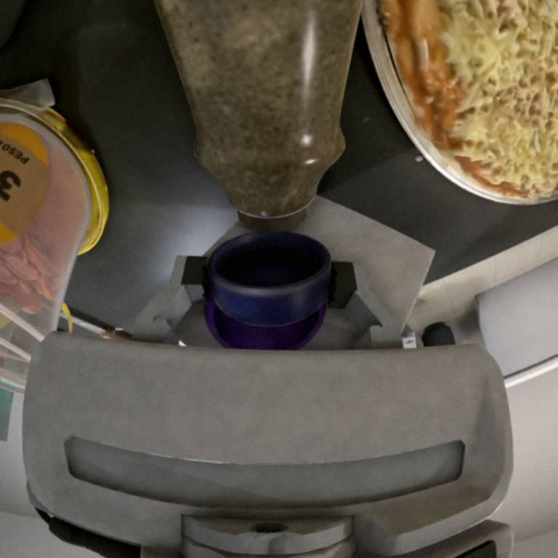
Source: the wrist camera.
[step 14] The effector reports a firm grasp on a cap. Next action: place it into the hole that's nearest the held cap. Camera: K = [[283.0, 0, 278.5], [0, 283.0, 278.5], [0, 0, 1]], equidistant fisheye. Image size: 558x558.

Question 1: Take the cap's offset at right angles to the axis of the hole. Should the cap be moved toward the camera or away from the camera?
away from the camera
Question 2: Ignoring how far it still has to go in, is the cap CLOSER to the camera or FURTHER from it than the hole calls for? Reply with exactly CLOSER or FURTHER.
CLOSER
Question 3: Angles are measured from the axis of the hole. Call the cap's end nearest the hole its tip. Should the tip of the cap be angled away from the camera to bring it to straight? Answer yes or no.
yes
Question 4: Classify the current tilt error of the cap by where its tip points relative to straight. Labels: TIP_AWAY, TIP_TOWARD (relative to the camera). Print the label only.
TIP_TOWARD
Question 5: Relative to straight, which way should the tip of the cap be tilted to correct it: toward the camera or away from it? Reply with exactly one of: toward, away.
away
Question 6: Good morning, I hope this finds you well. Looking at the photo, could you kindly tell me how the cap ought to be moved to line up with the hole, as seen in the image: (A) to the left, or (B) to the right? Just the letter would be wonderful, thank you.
A
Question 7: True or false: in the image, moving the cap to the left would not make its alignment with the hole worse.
True
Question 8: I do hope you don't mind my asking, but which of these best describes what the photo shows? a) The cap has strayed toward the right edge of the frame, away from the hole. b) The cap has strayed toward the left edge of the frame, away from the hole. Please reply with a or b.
a
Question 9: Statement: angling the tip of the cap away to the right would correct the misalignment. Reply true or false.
true
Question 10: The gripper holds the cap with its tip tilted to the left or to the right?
The tip is tilted to the left.
